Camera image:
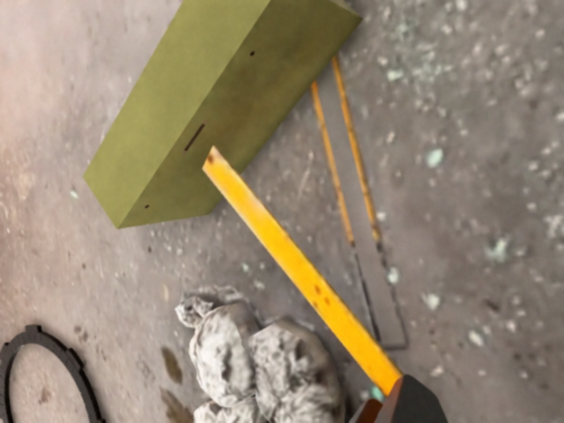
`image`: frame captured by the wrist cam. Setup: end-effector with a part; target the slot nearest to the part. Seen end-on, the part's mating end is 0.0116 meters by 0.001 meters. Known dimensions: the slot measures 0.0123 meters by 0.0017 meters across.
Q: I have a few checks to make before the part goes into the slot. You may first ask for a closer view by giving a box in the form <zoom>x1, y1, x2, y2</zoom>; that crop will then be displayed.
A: <zoom>120, 110, 280, 270</zoom>
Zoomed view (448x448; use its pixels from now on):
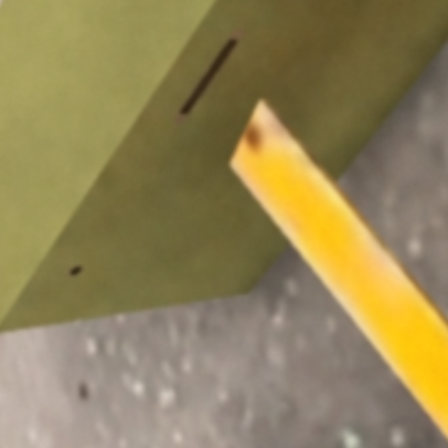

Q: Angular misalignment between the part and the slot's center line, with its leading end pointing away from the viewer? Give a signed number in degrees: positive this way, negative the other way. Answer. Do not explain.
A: -1.4

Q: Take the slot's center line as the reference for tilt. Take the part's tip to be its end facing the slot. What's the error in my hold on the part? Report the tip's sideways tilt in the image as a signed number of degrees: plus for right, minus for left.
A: -1.6°

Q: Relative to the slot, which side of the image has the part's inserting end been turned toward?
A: Left

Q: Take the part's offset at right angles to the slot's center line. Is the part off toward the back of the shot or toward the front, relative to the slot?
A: Toward the back

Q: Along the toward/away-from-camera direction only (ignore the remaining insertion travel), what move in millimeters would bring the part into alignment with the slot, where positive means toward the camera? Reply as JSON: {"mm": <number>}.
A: {"mm": 1}

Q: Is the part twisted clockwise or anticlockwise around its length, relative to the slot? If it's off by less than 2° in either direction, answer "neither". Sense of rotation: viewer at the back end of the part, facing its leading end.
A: Anticlockwise

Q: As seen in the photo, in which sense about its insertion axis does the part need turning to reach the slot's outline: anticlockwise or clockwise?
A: clockwise
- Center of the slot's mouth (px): (208, 77)
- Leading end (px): (246, 130)
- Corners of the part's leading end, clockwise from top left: (259, 97), (265, 96), (234, 161), (227, 163)
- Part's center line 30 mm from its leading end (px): (398, 316)
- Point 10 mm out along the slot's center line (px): (254, 136)
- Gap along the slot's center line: 8 mm
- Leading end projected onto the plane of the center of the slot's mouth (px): (209, 82)
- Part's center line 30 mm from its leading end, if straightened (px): (391, 319)
